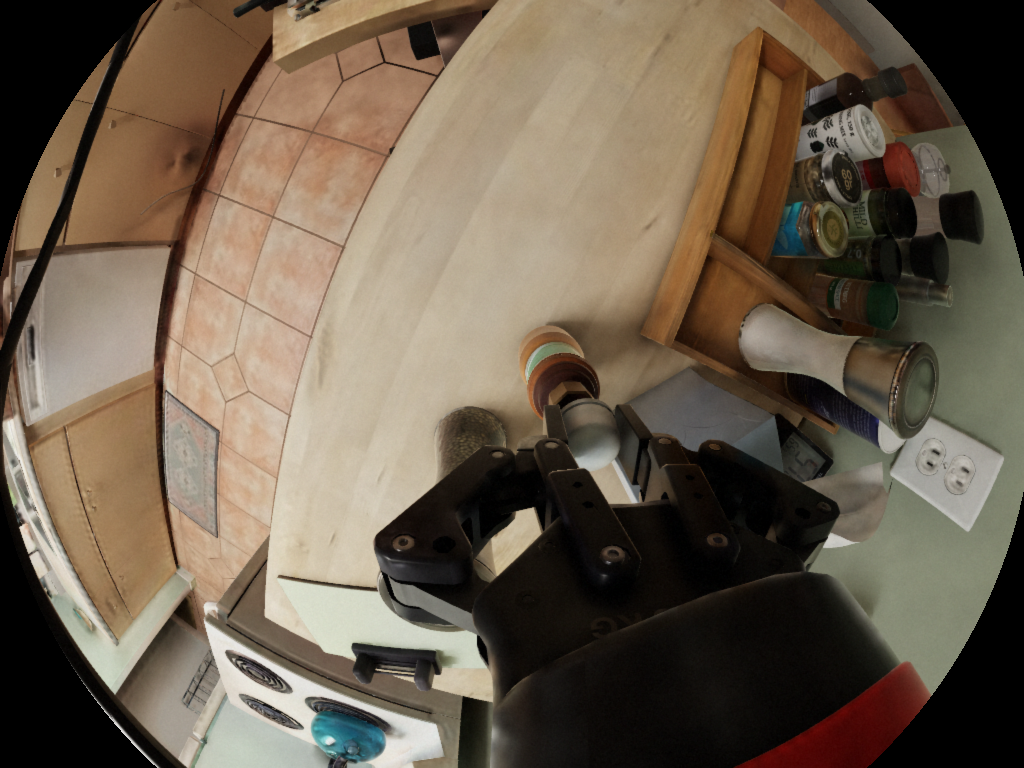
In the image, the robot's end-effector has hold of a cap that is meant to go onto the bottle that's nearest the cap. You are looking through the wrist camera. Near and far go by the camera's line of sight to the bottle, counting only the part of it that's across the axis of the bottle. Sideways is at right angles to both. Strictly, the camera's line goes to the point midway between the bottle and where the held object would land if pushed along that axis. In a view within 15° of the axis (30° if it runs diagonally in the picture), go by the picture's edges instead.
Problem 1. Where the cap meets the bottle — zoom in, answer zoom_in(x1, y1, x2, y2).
zoom_in(530, 360, 630, 460)
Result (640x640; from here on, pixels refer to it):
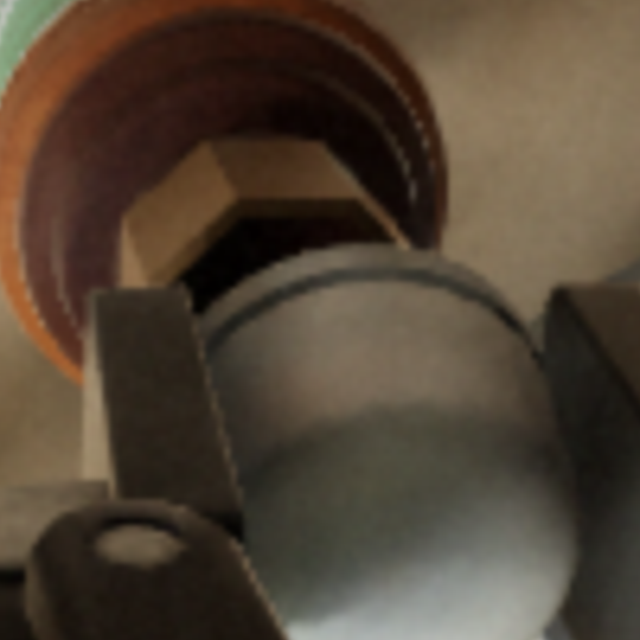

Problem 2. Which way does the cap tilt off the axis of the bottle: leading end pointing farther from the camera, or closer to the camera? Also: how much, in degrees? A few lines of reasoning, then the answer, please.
Leading end at [349, 414]
10 mm back along its center line: [371, 493]
If it were straight, that would be at [376, 468]
The difference has a component of 20.5 px farther from the camera
At about 12.3 px/mm, that's 20.5 / 12.3 = 1.7 mm
Its rear end leans asin(1.7 / 10) = 10° that way, so its leading end points closer to the camera
Answer: 10 degrees closer

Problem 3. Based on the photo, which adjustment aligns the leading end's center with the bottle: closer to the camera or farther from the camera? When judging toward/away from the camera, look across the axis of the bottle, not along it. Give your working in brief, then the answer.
Leading end at [349, 414], bottle at [288, 338]
Gap along the axis ≈ 9.0 mm
Pushed straight on, it lands at [326, 370]
Its miss has a component of 45.5 px farther from the camera
Scale that way ≈ 11.58 px/mm
Offset = 45.5 / 11.58 = 3.9 mm
Answer: closer

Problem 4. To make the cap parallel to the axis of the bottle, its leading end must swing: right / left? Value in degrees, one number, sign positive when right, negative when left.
-7

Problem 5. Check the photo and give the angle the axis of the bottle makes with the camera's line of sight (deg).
24

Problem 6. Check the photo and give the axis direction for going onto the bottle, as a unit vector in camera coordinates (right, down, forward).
[-0.01, -0.28, 0.96]

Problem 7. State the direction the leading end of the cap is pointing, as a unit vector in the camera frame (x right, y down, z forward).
[0.01, -0.47, 0.88]

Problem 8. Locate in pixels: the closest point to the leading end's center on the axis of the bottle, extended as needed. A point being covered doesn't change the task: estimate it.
[309, 381]

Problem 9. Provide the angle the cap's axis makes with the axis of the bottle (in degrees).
12
